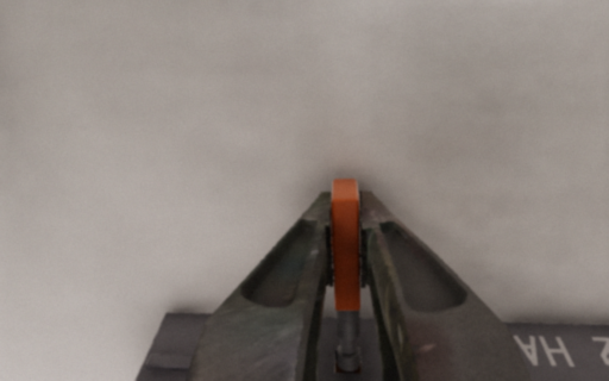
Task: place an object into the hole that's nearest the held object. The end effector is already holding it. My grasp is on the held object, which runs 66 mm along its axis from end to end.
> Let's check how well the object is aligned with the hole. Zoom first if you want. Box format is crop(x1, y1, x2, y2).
crop(270, 251, 400, 381)
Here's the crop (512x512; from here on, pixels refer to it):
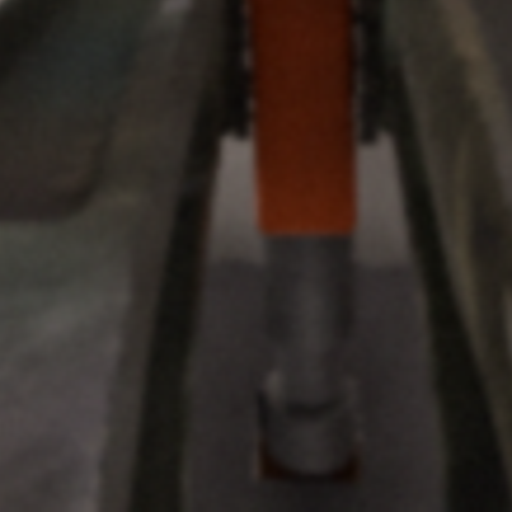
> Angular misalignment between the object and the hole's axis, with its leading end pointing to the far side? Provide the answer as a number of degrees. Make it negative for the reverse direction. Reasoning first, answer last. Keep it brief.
If it were straight, the object would be seen about 38° from end-on
It's seen about 49° from end-on
Its rear end leans 49 - 38 = 11° to the far side, so its leading end points to the near side
Answer: -11
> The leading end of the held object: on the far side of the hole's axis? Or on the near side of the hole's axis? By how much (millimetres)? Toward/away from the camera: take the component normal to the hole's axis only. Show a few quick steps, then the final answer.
Leading end at (311, 447), hole at (307, 436)
Gap along the axis ≈ 3.7 mm
Pushed straight in, it lands at (311, 474)
Its miss has a component of 38.4 px to the near side
Scale that way ≈ 9.34 px/mm
Offset = 38.4 / 9.34 = 4.1 mm
Answer: Near side, 4.1 mm
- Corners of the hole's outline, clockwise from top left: (257, 392), (358, 395), (360, 482), (255, 478)
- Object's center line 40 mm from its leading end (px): (302, 50)
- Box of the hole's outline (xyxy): [255, 392, 360, 482]
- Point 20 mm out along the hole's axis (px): (308, 284)
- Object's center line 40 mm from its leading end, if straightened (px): (312, 110)
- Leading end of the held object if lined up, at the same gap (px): (308, 409)
